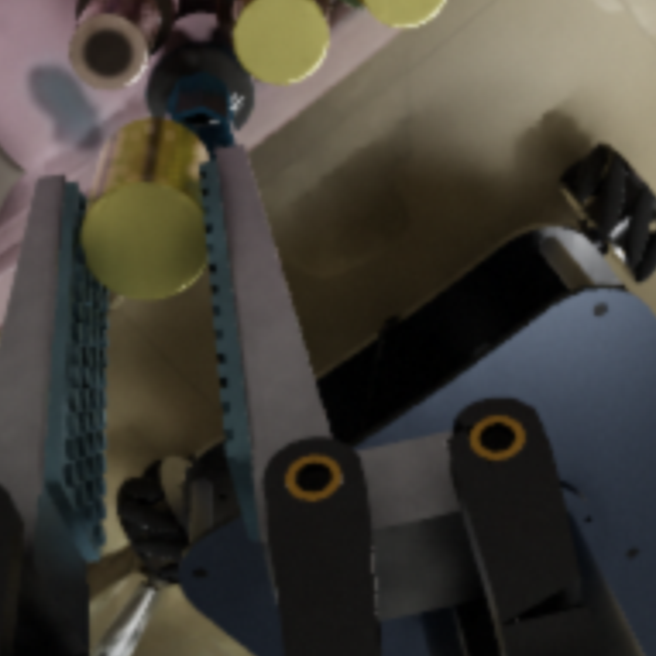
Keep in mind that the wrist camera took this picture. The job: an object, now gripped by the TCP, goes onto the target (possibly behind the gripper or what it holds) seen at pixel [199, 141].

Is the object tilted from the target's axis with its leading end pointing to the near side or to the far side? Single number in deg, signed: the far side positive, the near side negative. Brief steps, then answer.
Leading end at [154, 170]
30 mm back along its center line: [147, 231]
If it were straight, that would be at [144, 233]
The difference has a component of 2.3 px to the near side
At about 5.68 px/mm, that's 2.3 / 5.68 = 0.4 mm
Its tail end leans asin(0.4 / 30) = 1° that way, so its leading end points to the far side
Answer: +1

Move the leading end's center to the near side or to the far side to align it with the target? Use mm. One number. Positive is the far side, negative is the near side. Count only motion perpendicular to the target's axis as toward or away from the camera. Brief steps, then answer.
Leading end at [154, 170], target at [199, 141]
Gap along the axis ≈ 35.8 mm
Pushed straight on, it lands at [162, 115]
Its miss has a component of 22.2 px to the near side
Scale that way ≈ 4.27 px/mm
Offset = 22.2 / 4.27 = 5.2 mm
Answer: +5.2

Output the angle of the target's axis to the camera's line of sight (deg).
18 degrees
